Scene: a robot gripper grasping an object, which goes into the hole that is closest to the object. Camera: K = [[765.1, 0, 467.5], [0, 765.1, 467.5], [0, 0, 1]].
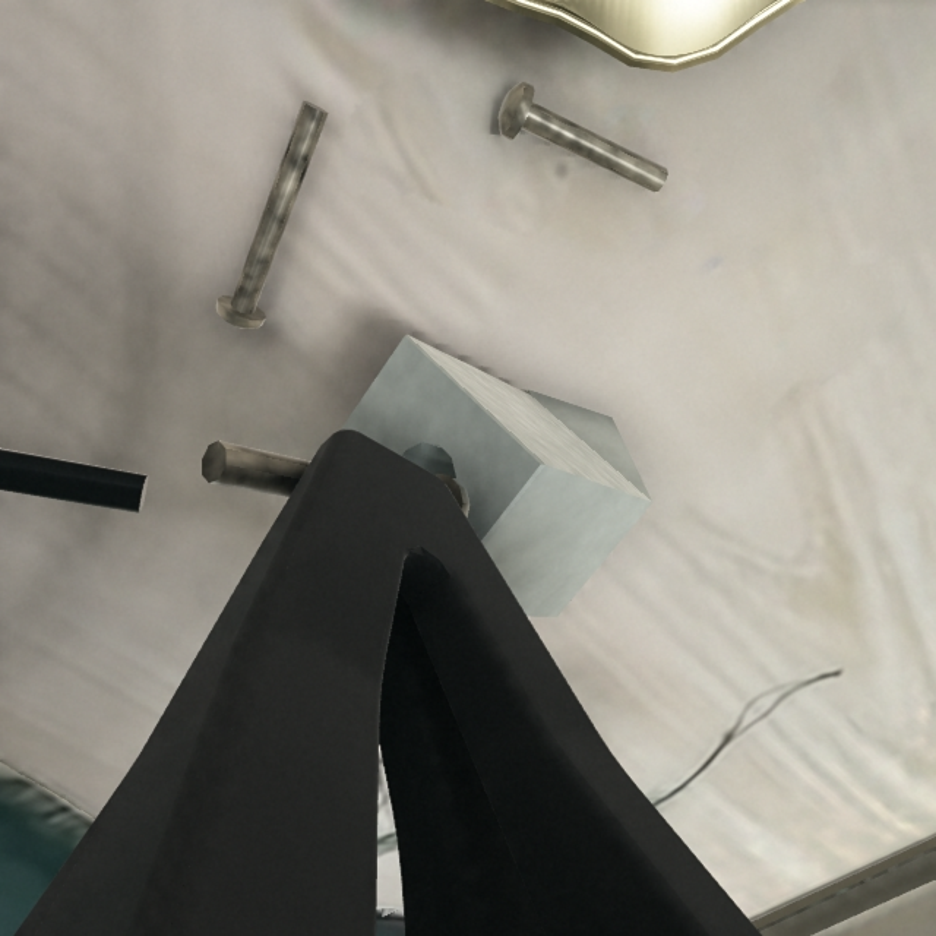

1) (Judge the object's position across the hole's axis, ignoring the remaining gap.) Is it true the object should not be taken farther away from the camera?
No

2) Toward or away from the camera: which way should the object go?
Away from the camera
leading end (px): [450, 508]

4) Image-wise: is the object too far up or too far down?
Too far down
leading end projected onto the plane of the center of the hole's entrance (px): [469, 512]
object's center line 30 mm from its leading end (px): [237, 466]
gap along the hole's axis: 4.1 mm
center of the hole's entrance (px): [422, 482]
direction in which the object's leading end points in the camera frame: [0.61, 0.17, 0.77]

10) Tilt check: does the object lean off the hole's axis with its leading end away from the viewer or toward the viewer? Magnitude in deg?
toward, 4°
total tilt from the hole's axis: 4°
